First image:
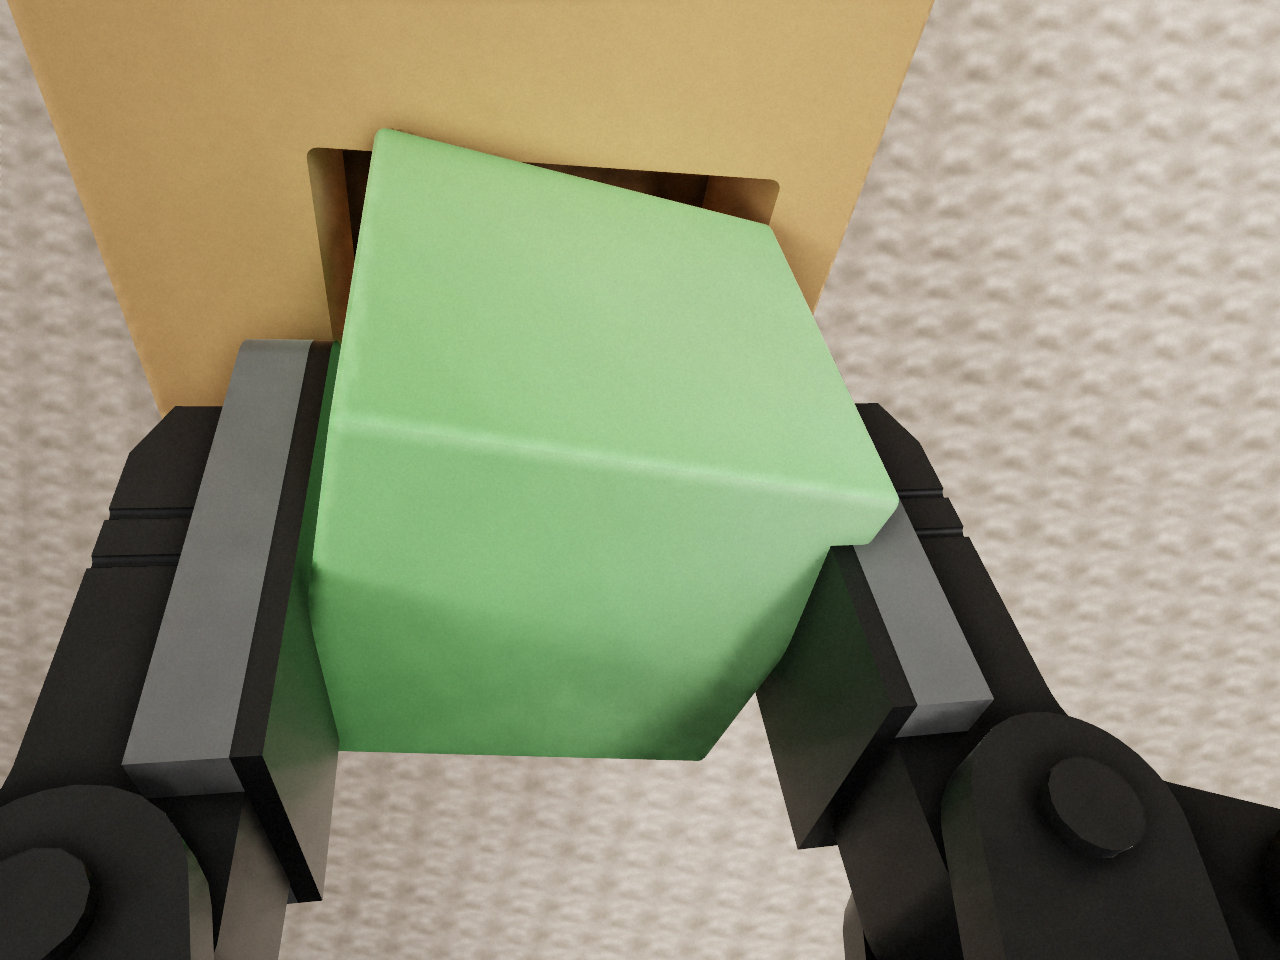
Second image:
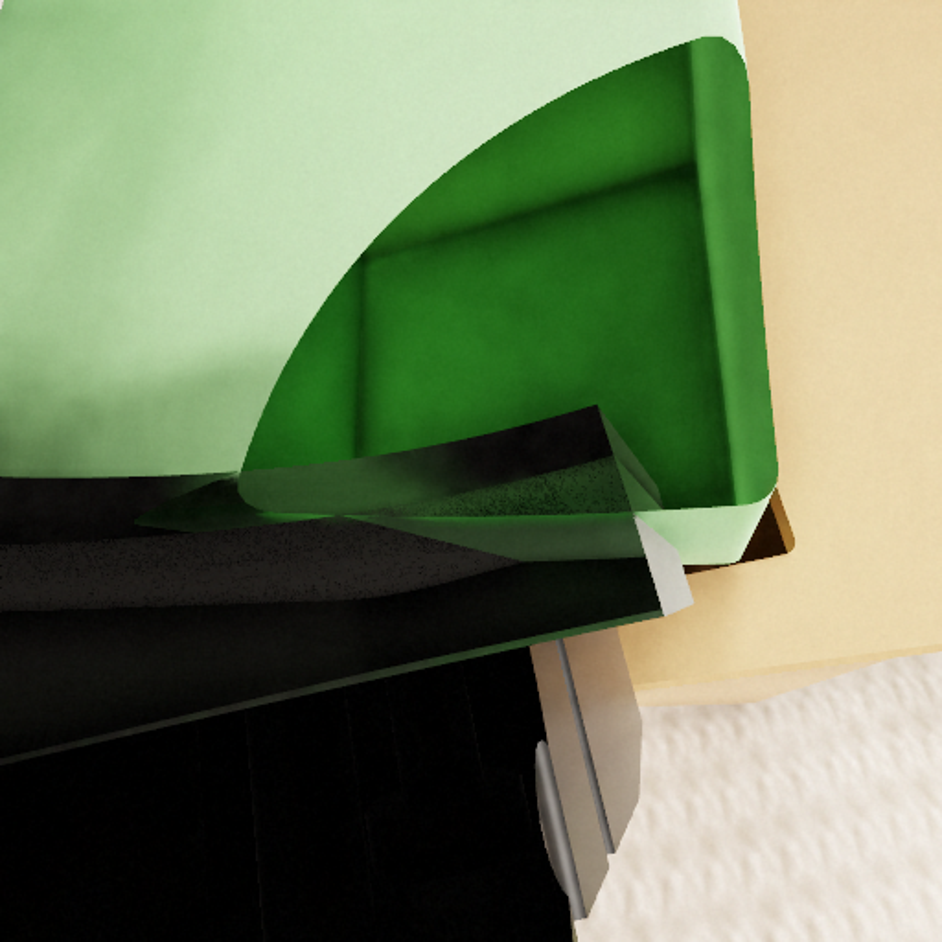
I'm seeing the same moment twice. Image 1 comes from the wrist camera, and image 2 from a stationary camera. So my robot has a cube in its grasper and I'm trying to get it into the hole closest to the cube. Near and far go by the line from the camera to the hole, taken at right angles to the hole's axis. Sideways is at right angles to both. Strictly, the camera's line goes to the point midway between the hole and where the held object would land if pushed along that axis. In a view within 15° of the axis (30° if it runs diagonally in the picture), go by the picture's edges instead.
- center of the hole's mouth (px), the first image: (540, 345)
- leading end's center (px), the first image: (539, 340)
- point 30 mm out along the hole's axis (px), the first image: (563, 588)
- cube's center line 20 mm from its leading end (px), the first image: (553, 481)
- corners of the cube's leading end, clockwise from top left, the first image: (376, 121), (773, 223), (648, 485), (335, 442)
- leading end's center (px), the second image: (514, 380)
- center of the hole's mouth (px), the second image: (502, 397)
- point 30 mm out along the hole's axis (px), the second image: (271, 235)
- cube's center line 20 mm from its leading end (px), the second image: (413, 272)
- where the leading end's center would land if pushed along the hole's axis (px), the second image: (521, 386)
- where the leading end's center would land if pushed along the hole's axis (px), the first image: (538, 328)
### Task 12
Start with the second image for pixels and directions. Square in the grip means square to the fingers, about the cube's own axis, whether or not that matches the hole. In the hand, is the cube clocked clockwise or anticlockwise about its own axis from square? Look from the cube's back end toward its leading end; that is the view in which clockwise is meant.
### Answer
clockwise
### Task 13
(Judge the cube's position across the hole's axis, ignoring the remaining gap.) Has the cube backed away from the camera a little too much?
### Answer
No
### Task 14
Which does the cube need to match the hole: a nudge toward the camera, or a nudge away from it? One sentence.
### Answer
It needs a nudge away from the camera.
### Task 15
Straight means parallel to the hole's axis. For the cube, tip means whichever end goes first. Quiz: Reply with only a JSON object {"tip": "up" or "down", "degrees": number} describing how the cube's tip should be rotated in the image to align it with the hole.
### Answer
{"tip": "up", "degrees": 3.8}
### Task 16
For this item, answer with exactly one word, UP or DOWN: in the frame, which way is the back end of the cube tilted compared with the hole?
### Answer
UP
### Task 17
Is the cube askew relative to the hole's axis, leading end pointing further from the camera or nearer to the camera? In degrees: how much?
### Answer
2.3° further
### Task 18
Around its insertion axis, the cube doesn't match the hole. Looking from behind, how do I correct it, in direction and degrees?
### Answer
Counter-clockwise by 10.6°
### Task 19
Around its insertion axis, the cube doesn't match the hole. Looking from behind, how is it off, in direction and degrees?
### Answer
Clockwise by 10.6°
